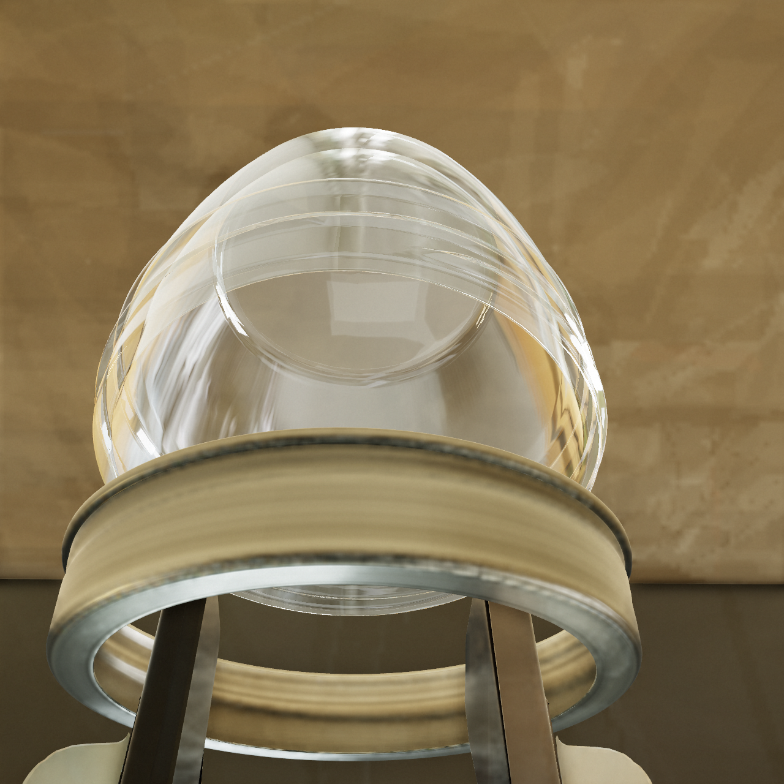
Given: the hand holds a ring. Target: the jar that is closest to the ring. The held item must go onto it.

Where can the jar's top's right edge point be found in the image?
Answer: [598, 480]
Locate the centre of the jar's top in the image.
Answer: [349, 472]
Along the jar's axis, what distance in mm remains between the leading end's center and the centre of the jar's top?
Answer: 13.6 mm
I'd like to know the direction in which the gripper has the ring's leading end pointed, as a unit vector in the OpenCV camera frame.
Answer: [-0.01, -0.79, 0.62]
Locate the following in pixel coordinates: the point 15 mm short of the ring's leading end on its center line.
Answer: [348, 675]
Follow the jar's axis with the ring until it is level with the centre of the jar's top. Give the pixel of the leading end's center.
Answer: [352, 518]
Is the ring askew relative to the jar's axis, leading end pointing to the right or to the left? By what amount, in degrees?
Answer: 0 degrees
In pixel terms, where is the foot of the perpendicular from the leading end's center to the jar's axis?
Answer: [346, 536]
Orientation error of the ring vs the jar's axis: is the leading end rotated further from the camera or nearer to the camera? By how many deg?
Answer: Nearer, 11 degrees
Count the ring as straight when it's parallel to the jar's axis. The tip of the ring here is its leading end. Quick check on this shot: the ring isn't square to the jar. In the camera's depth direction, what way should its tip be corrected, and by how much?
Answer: Away from the camera, 11°
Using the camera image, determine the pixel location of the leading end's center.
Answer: [350, 582]
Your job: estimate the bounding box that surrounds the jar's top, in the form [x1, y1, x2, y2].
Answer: [90, 256, 604, 617]
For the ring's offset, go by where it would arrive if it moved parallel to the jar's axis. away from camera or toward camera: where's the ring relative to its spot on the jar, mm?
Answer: away from camera, 11.4 mm
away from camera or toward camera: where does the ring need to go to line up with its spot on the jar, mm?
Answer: toward camera, 11.4 mm
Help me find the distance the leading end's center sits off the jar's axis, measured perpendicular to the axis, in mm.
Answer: 11.5 mm
